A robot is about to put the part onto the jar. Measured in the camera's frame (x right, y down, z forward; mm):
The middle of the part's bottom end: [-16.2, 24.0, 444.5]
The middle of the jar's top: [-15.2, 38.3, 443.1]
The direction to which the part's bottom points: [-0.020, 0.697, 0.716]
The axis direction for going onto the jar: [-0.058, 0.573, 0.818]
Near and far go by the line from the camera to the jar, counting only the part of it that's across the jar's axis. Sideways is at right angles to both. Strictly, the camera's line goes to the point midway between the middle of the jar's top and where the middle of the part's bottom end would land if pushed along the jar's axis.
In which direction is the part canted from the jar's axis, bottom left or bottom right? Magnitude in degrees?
right, 2°

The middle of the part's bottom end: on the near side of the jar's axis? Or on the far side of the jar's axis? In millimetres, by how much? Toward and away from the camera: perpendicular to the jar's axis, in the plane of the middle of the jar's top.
far side, 12 mm

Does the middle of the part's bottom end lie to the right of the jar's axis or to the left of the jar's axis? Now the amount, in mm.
left, 2 mm

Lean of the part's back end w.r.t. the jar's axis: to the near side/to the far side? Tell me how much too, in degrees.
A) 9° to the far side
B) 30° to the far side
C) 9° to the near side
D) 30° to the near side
A
